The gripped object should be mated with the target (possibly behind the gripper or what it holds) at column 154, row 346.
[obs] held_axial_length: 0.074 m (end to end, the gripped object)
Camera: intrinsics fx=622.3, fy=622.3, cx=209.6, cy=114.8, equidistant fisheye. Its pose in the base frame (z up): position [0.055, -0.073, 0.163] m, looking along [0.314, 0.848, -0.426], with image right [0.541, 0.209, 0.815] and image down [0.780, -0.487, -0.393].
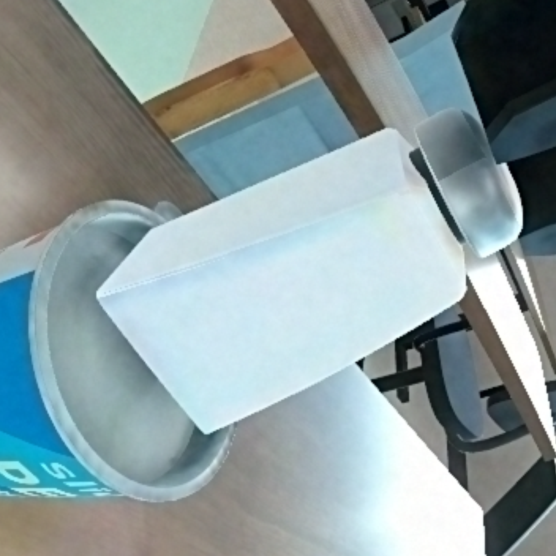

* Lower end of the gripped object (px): [174, 325]
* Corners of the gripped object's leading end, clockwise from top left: [148, 222], [236, 344], [203, 437], [91, 296]
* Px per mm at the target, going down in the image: 4.6
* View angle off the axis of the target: 53°
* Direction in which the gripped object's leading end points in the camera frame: [-0.80, 0.48, 0.34]
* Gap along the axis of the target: 5.3 mm
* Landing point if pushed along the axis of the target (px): [155, 330]
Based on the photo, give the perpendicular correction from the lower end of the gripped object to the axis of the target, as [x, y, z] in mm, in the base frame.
[1.5, -3.5, 0.0]
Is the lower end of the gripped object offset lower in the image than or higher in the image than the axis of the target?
Higher
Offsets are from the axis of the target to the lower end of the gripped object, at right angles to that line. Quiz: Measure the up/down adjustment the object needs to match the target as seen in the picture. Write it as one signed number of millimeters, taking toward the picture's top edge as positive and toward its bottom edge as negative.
-3.4 mm
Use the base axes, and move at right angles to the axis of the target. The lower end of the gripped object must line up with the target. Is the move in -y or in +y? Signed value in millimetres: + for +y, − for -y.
-3.5
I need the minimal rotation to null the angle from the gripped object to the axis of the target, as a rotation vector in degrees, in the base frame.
[6, 3, 0]
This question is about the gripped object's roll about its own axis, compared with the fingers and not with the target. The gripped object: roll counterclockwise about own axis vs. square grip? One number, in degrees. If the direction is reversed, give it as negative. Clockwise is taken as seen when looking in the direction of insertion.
-33
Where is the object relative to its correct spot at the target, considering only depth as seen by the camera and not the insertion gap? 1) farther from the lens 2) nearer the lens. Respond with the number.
1
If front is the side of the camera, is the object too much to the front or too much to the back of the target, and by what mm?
Too much to the back, 1.6 mm.
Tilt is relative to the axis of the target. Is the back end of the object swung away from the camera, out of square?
Yes
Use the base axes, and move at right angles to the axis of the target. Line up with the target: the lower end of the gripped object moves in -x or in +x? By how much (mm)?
+x, 1.5 mm
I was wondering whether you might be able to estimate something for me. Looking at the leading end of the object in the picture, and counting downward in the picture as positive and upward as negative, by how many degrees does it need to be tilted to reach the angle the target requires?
-6°
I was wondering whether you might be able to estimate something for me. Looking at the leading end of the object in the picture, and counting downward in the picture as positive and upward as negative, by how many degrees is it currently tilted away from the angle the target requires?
+6°
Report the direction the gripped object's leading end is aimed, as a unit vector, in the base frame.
[0.05, -0.11, -0.99]
